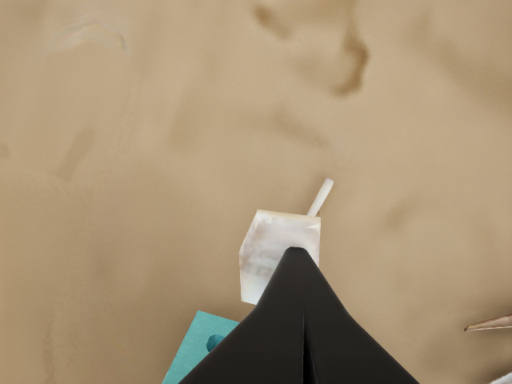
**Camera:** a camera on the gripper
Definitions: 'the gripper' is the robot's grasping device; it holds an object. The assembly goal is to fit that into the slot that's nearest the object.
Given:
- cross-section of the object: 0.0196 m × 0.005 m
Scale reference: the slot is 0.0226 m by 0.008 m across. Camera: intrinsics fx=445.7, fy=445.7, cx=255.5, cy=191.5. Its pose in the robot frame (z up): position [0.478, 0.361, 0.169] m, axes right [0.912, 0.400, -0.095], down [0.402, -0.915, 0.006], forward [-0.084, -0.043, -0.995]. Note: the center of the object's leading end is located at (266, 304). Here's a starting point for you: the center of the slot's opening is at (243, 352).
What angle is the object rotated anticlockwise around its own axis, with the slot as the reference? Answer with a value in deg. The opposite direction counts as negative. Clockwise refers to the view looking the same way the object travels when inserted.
3.6
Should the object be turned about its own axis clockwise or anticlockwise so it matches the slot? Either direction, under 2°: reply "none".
clockwise
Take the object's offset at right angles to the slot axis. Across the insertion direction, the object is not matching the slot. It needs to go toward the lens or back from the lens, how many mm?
Back from the lens, 11 mm.
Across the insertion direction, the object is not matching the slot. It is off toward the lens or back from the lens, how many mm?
Toward the lens, 11 mm.
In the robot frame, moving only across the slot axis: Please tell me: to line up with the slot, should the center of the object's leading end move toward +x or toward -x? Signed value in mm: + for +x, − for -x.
-4
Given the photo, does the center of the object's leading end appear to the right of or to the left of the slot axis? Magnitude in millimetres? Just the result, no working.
right, 3 mm
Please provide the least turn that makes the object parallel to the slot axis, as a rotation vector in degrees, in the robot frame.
[-3, -1, 0]
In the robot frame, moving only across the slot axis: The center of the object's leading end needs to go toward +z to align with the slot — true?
no
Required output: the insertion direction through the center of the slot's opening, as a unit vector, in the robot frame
[0.14, -0.92, -0.37]
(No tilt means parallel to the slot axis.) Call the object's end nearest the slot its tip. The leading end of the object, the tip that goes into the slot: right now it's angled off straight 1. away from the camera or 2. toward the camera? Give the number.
1
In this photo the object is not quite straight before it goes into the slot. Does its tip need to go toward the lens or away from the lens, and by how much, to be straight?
Toward the lens, 2.9°
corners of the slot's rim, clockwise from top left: (211, 332), (281, 353), (278, 372), (203, 350)
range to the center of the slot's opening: 14.2 cm
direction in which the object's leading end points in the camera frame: [-0.20, 0.88, 0.44]
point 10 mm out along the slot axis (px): (250, 326)
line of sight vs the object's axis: 50.6°
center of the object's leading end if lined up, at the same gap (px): (262, 278)
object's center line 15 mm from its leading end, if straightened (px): (280, 254)
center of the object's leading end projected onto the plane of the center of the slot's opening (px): (246, 381)
